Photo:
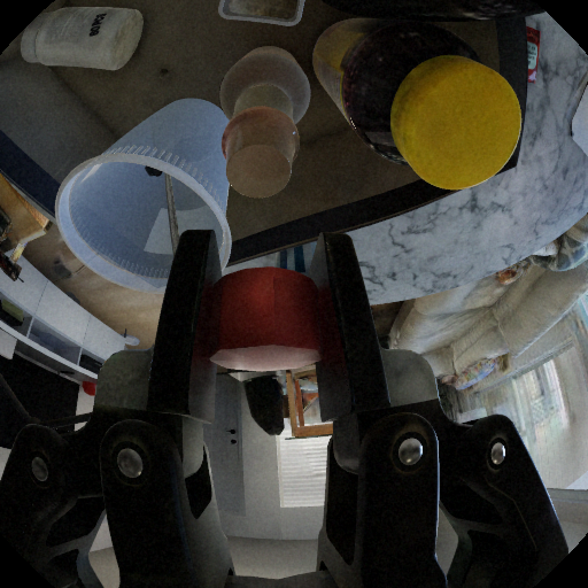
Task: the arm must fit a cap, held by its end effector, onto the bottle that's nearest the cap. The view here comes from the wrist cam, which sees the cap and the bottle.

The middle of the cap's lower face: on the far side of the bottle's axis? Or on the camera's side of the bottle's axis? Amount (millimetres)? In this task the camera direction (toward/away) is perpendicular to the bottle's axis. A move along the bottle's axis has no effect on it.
far side, 10.9 mm
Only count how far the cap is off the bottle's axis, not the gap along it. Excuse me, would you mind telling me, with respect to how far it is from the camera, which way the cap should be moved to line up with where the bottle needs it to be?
Nearer the camera
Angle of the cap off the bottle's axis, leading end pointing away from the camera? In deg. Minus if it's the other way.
-5
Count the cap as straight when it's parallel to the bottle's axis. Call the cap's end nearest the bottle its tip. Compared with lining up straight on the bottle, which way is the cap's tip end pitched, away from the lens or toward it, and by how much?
Toward the lens, 5°
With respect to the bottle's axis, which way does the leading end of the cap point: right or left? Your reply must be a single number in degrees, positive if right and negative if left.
0
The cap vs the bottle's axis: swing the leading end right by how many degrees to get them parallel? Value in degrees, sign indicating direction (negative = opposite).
0
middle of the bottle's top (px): (258, 173)
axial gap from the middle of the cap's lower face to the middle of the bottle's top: 33.2 mm
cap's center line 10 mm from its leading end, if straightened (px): (265, 338)
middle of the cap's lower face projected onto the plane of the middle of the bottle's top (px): (265, 203)
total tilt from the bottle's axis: 5 degrees
